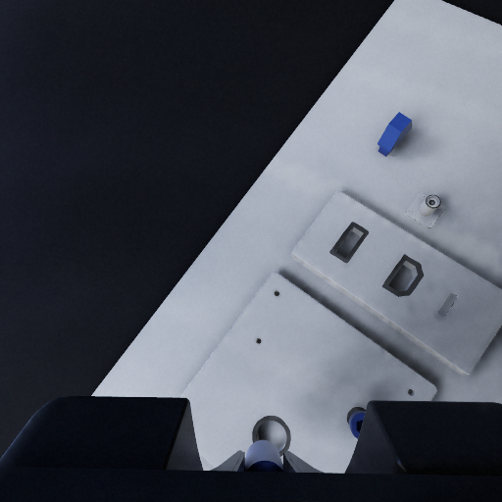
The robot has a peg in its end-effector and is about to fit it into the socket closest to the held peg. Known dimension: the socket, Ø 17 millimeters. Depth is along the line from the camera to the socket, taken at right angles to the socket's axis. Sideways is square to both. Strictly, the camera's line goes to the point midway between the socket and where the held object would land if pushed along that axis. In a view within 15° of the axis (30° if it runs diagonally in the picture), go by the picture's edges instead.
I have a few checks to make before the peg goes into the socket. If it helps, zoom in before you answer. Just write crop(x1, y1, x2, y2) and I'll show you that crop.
crop(220, 402, 320, 502)
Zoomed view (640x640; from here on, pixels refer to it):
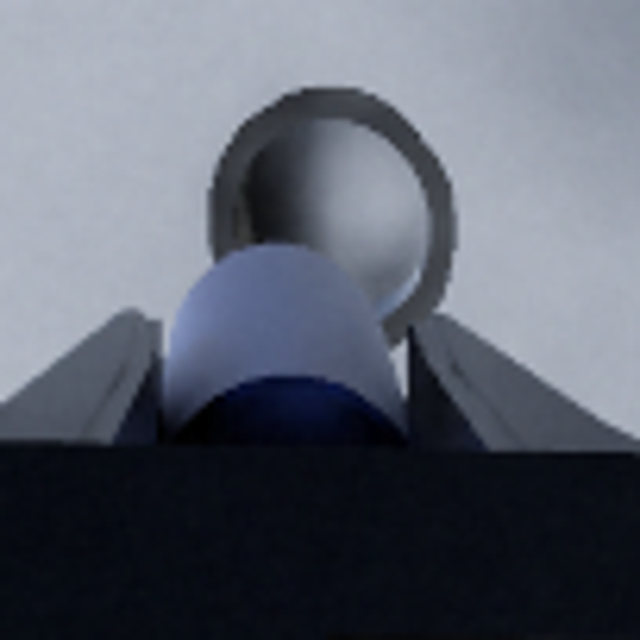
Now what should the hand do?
Tilt the peg's rear end 5° to the left and 9° away from the viewer, pivoting on its leading end. Shift the peg 1 mm toward the viewer. Then guide it straight in.
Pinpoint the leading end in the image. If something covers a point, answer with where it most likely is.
(276, 366)
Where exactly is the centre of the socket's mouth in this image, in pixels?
(331, 225)
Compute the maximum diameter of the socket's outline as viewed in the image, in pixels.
216
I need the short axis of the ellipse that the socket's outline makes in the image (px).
192
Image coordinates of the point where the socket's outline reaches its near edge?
(370, 129)
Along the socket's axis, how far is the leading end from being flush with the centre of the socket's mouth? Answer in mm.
36 mm
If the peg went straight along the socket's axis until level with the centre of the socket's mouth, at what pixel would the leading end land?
(330, 232)
